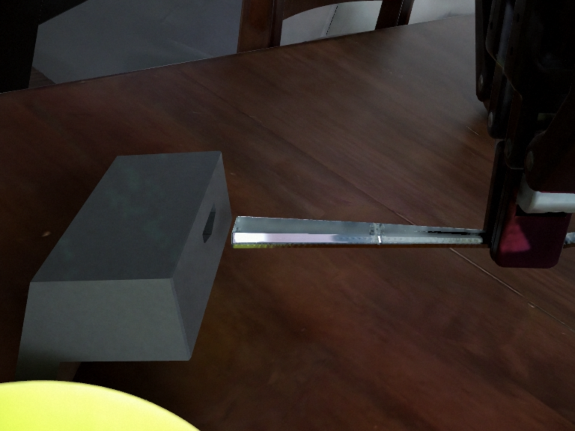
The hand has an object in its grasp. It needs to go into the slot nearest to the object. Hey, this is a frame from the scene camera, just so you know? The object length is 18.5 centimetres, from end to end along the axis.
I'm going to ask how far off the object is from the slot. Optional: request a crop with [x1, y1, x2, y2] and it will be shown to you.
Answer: [170, 80, 470, 380]
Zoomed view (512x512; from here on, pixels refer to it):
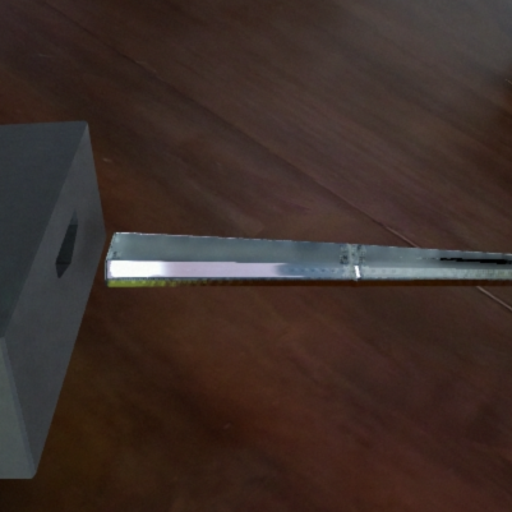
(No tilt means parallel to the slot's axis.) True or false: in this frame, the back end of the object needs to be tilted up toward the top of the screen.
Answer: True
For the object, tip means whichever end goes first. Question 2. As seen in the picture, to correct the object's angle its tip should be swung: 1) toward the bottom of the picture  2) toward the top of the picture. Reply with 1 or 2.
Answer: 1
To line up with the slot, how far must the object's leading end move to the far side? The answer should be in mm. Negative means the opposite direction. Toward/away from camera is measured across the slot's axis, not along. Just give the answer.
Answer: +0.9
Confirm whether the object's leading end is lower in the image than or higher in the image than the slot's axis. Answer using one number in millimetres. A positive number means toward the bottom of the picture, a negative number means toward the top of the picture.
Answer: +3.0
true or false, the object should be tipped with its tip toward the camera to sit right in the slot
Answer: false
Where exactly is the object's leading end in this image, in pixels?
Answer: [105, 261]
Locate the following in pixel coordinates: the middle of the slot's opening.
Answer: [68, 248]
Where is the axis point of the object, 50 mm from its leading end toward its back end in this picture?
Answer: [353, 264]
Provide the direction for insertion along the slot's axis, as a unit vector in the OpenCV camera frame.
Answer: [-0.99, 0.04, 0.12]
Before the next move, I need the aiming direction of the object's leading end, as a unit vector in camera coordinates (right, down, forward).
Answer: [-1.00, -0.01, 0.04]
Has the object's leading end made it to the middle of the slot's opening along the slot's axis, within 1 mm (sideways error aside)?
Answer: no
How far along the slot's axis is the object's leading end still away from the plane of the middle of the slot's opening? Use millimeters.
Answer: 7.8 mm
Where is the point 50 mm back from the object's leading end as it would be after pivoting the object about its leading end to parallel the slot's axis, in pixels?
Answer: [354, 253]
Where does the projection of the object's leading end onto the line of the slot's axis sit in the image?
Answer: [105, 246]
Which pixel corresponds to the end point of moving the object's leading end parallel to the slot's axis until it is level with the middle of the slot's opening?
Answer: [67, 262]
